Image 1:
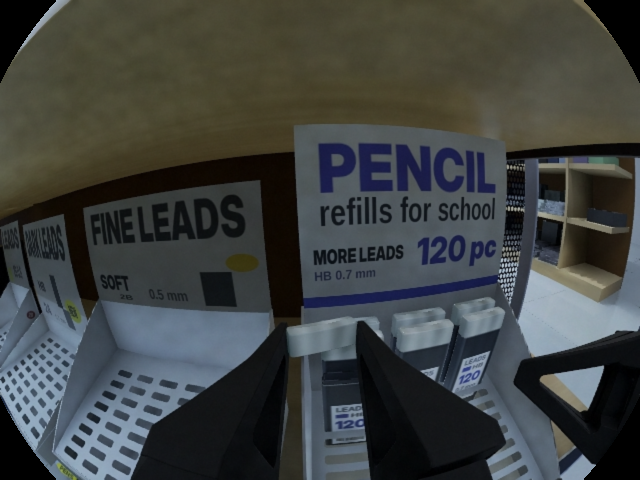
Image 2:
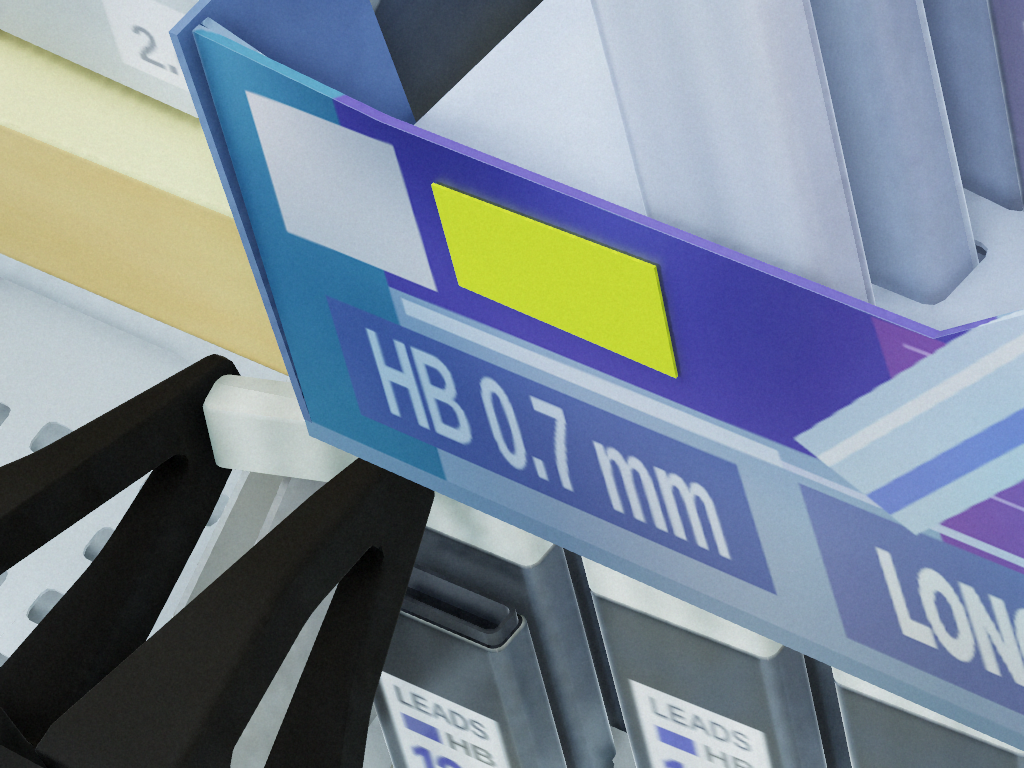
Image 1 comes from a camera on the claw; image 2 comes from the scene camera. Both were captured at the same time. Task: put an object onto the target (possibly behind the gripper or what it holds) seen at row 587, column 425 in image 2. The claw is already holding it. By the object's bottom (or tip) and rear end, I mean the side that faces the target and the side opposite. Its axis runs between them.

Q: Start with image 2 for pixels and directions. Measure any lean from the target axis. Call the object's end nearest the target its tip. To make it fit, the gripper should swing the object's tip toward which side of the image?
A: Right
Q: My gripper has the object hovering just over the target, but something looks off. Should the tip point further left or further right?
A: Further right.
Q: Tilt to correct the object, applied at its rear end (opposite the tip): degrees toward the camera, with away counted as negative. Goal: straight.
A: 2°
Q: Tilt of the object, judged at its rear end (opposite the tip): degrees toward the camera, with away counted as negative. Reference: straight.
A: -2°
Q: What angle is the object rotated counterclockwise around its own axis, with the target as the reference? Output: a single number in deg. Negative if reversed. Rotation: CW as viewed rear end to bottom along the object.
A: +18
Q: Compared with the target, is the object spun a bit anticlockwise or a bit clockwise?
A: anticlockwise
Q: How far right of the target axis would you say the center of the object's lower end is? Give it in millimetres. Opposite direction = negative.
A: -9.2
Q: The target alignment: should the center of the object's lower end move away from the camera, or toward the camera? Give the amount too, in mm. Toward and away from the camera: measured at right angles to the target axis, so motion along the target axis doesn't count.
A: toward, 11.3 mm
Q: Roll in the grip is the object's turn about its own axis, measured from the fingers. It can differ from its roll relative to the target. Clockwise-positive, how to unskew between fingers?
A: +20°
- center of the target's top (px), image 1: [352, 374]
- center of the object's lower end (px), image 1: [322, 347]
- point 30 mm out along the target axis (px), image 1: [354, 326]
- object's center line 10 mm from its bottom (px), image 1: [322, 328]
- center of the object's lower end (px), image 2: [322, 463]
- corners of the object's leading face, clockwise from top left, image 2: [232, 431], [434, 458], [415, 496], [212, 468]
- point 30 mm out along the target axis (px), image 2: [384, 445]
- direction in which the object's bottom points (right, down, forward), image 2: [0.12, 0.75, 0.65]
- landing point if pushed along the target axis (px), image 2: [350, 553]
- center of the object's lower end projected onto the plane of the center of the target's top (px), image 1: [323, 376]
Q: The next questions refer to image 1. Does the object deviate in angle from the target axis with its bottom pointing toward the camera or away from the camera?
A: toward
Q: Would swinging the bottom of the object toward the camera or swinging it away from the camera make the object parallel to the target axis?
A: away
